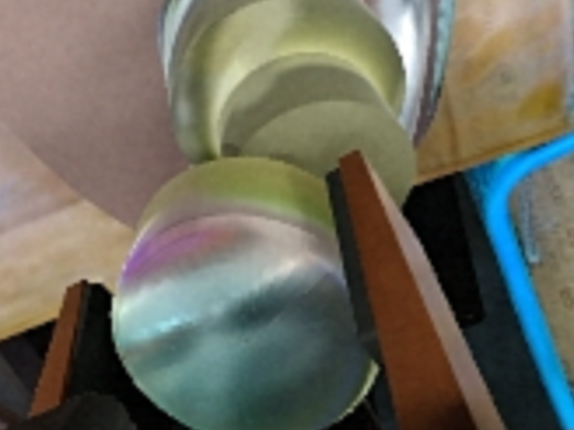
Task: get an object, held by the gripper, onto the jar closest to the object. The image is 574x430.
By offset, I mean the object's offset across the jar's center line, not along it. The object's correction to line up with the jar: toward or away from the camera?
Toward
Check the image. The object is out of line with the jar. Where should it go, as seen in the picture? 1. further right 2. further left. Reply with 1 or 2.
1
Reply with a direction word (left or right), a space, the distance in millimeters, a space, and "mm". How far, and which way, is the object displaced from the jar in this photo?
left 18 mm
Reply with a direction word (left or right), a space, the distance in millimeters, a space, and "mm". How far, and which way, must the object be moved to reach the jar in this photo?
right 18 mm
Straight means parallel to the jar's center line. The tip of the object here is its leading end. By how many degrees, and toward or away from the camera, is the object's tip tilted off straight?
12 degrees, away from the camera.
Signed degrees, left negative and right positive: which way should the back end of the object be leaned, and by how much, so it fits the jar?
+10°
